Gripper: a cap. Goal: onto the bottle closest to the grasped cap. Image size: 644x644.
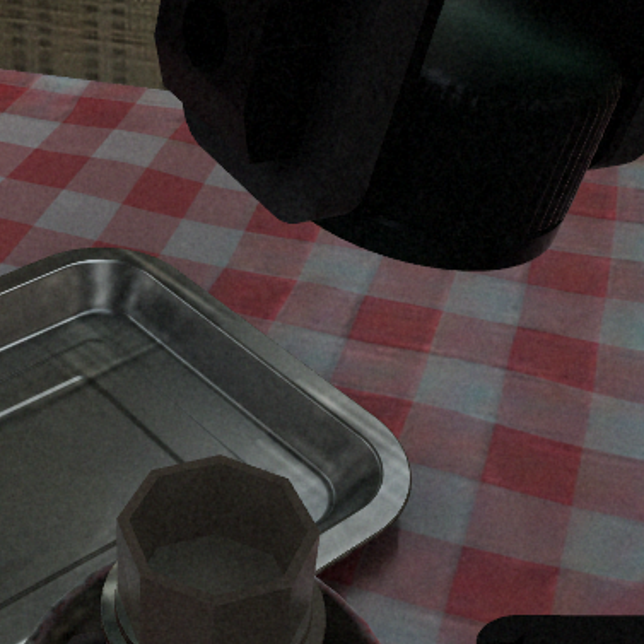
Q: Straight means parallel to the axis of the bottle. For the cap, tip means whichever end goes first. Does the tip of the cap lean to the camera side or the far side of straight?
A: It leans to the camera side, by 2°.
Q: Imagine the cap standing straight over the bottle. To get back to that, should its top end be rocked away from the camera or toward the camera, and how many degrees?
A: Toward the camera, 2 degrees.
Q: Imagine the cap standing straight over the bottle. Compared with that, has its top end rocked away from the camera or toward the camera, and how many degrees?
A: Away from the camera, 2 degrees.
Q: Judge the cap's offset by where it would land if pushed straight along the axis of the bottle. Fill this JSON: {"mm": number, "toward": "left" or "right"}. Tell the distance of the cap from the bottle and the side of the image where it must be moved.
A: {"mm": 16.5, "toward": "left"}
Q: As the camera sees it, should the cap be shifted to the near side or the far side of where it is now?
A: the near side
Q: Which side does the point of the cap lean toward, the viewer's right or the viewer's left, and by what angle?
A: The viewer's left, 10°
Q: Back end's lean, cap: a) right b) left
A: a
